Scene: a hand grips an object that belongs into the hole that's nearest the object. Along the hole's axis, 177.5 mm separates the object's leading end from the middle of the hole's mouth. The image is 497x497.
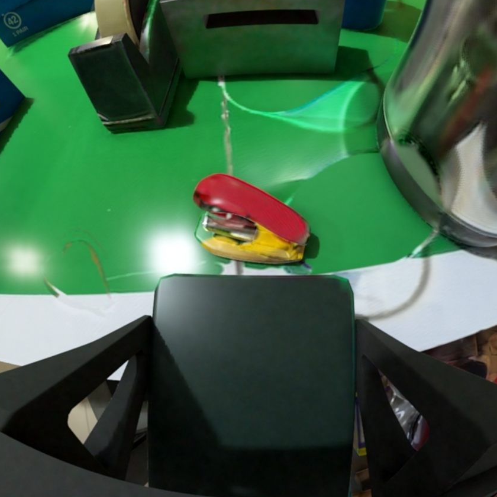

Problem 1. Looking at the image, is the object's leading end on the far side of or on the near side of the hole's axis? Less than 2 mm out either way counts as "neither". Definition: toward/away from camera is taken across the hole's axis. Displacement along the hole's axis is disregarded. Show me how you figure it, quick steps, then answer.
Leading end at [253, 276], hole at [261, 17]
Gap along the axis ≈ 177.5 mm
Pushed straight in, it lands at [257, 17]
Its miss has a component of 0.1 px to the far side
Scale that way ≈ 1.11 px/mm
Offset = 0.1 / 1.11 = 0.1 mm
Answer: neither

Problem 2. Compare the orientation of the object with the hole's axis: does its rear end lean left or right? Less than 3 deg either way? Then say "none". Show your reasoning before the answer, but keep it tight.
Leading end at [253, 276]
50 mm back along its center line: [251, 401]
If it were straight, that would be at [249, 400]
The difference has a component of 1.3 px right
At about 2.62 px/mm, that's 1.3 / 2.62 = 0.5 mm
Its rear end leans asin(0.5 / 50) = 1° that way, so its leading end points left
Answer: none

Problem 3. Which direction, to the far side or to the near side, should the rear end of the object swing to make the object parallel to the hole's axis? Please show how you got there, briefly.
If it were straight, the object would be seen about 81° from end-on
It's seen about 78° from end-on
Its rear end leans 81 - 78 = 3° to the near side, so its leading end points to the far side
Answer: far side

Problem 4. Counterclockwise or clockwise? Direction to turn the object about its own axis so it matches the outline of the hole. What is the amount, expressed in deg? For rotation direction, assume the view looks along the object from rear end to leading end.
counterclockwise, 3 deg

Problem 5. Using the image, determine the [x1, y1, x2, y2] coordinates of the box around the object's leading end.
[162, 271, 345, 277]

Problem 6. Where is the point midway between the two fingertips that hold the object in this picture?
[252, 332]

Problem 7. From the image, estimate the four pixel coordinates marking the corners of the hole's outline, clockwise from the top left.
[201, 14], [320, 9], [319, 24], [205, 29]

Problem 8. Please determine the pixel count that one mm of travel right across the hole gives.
1.4

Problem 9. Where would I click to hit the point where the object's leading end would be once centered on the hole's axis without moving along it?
[261, 276]
